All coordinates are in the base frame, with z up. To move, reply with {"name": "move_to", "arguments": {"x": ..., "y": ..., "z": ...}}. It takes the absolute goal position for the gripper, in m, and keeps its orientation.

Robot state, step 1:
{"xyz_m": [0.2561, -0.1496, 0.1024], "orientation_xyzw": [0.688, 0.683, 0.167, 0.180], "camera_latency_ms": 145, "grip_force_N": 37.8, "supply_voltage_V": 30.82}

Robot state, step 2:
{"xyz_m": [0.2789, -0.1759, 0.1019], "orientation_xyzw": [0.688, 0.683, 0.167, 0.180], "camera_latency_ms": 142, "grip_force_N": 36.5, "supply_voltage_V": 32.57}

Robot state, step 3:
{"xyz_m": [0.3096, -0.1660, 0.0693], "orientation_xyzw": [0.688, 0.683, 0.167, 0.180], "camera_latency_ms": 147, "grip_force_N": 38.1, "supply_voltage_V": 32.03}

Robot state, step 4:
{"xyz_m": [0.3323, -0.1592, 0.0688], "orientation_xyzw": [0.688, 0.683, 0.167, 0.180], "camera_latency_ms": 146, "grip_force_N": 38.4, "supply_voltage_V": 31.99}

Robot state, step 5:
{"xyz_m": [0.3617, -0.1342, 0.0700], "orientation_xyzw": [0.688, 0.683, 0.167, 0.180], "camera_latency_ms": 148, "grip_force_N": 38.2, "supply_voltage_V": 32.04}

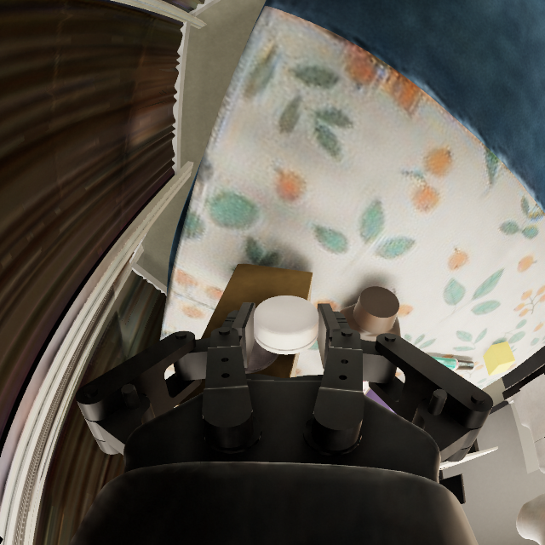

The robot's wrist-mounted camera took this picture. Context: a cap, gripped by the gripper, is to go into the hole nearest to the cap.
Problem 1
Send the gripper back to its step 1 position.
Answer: {"name": "move_to", "arguments": {"x": 0.2561, "y": -0.1496, "z": 0.1024}}
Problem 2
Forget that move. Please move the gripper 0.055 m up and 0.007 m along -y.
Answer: {"name": "move_to", "arguments": {"x": 0.3617, "y": -0.1412, "z": 0.1250}}
